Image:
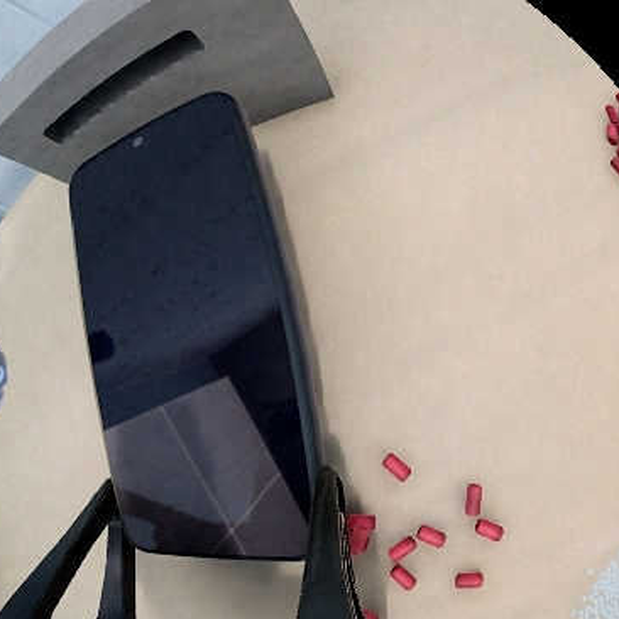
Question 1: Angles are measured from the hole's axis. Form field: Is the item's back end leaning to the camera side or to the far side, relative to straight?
The back end leans 6.6° to the far side.
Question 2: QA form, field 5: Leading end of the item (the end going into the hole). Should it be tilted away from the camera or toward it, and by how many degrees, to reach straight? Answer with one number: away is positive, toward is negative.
6.6°
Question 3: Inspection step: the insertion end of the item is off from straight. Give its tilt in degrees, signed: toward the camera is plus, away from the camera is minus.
6.6°
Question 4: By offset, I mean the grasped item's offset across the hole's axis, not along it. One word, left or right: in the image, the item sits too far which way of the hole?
right
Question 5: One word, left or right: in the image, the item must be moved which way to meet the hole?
left
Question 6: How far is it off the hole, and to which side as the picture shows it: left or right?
10 mm to the right
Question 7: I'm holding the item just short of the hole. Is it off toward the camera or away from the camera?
It's off away from the camera.
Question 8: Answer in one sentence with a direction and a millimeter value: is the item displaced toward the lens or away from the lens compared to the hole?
It is displaced 9 mm away from the lens.
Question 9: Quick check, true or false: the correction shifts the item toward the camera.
True
